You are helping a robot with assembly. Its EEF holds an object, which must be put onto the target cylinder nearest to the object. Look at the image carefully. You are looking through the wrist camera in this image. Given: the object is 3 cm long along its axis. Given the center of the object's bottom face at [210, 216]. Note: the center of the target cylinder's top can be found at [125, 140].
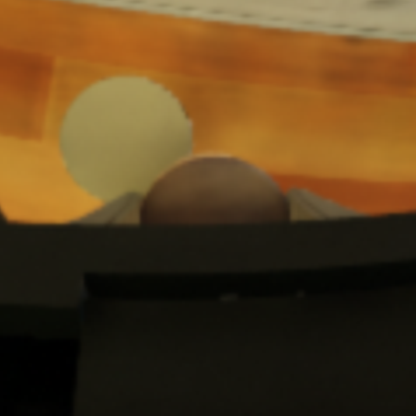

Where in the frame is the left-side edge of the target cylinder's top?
[58, 137]
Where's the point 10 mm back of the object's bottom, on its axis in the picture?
[211, 221]
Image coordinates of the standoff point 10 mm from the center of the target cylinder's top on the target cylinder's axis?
[124, 138]
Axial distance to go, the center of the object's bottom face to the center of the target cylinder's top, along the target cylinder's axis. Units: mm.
Can't tell exactly from nearly end-on: roughly 0 to 11 mm. A look from the side would settle it.
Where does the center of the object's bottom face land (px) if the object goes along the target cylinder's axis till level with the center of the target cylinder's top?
[209, 216]
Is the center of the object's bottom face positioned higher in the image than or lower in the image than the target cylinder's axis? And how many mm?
lower, 17 mm
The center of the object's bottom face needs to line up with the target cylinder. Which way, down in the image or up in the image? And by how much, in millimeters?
up, 17 mm
